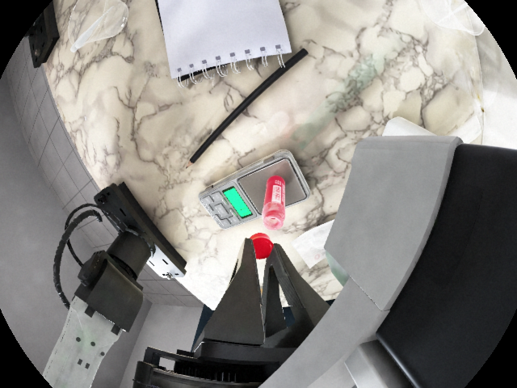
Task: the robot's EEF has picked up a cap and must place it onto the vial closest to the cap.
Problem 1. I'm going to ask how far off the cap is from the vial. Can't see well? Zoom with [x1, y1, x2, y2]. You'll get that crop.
[220, 190, 320, 290]
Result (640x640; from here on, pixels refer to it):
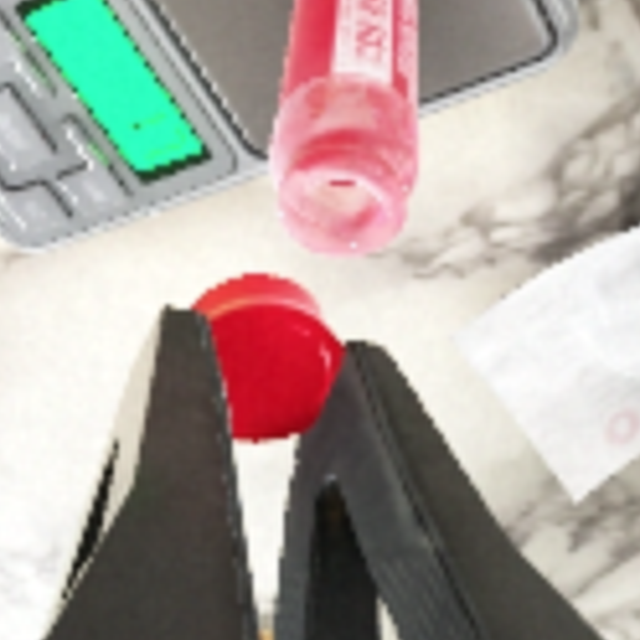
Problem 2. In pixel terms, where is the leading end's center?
x=253, y=332
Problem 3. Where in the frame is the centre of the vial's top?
x=341, y=213
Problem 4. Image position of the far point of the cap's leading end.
x=251, y=389
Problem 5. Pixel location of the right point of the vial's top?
x=406, y=219
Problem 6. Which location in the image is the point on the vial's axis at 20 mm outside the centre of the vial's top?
x=331, y=336
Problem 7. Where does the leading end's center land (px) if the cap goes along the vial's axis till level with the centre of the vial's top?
x=267, y=236
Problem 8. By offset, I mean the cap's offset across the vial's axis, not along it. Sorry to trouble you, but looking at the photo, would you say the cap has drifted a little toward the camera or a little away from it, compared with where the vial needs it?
away
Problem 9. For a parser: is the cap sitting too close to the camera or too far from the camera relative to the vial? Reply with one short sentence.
It is too far from the camera.
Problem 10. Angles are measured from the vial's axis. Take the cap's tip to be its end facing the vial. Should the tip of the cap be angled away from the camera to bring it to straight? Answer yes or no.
no
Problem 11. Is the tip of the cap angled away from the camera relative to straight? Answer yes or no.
yes
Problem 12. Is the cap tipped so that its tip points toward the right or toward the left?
Its tip points toward the left.
